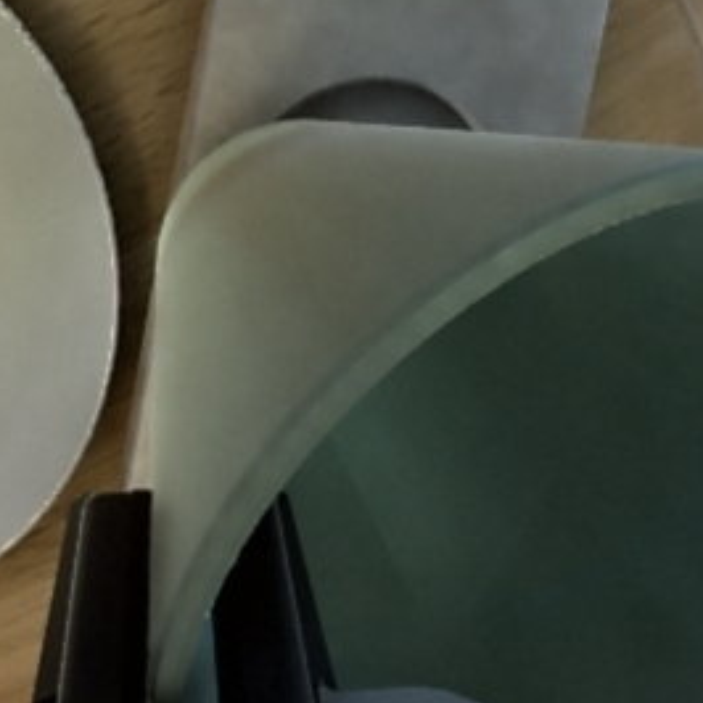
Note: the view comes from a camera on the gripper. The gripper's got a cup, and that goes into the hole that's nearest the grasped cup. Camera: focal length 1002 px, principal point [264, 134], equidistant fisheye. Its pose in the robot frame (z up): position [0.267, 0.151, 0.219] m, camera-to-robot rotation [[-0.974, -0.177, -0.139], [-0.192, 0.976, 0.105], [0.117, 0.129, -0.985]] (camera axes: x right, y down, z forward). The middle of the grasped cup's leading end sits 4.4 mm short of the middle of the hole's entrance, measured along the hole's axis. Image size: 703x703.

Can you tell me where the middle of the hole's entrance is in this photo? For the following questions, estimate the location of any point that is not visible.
[375, 221]
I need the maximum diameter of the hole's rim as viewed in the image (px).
287 px
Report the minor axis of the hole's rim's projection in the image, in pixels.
271 px
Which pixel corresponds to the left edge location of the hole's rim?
[230, 225]
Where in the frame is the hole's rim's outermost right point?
[510, 216]
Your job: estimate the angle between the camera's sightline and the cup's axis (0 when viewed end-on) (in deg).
22°
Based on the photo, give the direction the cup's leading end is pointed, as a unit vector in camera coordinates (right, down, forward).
[-0.22, -0.16, 0.96]
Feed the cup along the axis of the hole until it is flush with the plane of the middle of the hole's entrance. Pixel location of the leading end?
[292, 252]
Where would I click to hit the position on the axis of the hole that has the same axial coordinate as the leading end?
[379, 226]
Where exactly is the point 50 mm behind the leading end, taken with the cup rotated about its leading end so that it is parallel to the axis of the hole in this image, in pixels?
[346, 341]
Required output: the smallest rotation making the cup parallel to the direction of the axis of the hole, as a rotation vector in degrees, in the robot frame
[1, 6, 0]
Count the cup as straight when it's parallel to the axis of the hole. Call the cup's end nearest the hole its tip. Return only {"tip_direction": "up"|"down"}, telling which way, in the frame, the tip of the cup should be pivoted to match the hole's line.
{"tip_direction": "down"}
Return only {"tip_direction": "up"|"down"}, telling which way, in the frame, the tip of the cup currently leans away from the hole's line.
{"tip_direction": "up"}
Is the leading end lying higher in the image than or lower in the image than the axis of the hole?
lower
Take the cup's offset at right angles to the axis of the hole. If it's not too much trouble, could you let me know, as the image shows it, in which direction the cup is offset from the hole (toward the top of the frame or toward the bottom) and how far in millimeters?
Toward the bottom of the frame, 5.7 mm
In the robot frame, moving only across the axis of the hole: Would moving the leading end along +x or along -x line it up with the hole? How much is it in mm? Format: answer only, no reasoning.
-x, 15.2 mm
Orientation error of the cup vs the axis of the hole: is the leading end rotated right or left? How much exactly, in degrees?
left, 6°
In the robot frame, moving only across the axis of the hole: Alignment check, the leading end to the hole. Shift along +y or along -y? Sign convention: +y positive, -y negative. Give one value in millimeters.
-8.8
